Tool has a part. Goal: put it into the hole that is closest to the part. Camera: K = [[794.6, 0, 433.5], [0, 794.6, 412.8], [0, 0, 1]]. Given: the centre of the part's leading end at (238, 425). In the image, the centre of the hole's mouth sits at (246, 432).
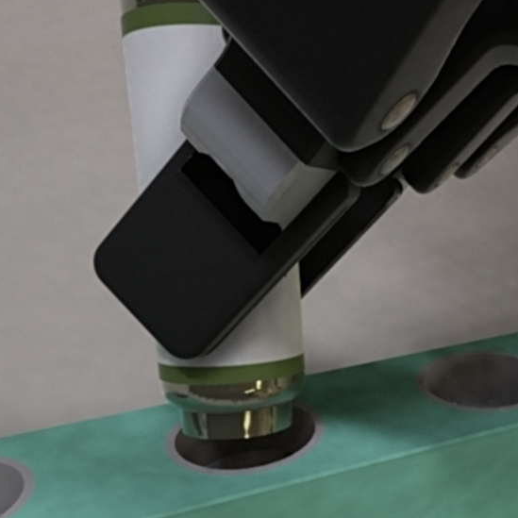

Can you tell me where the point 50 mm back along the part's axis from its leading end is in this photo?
(211, 119)

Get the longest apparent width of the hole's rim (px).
142 px

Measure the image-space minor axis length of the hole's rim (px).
66 px

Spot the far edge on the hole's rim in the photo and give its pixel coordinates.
(241, 402)

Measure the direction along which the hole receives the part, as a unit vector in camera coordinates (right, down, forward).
[0.01, 0.88, 0.47]

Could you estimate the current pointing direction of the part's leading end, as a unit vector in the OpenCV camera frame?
[0.03, 0.97, 0.22]

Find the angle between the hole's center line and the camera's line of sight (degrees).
61.3 degrees

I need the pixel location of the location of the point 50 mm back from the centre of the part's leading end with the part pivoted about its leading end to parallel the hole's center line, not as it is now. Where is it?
(192, 119)

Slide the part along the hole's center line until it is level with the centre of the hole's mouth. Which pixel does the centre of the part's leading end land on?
(241, 444)

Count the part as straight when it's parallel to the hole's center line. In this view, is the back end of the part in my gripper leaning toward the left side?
No

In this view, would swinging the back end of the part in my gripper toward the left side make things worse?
No

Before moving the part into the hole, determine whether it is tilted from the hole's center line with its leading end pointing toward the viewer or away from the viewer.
Toward

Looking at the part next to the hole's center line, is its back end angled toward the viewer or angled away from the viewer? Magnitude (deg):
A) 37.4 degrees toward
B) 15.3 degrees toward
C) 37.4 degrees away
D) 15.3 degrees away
D

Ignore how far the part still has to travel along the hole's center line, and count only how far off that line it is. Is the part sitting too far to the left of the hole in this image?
Yes

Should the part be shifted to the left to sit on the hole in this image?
No

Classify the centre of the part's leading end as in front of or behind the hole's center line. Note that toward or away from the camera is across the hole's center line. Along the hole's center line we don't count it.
In front

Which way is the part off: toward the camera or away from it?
Toward the camera, 3.9 mm.
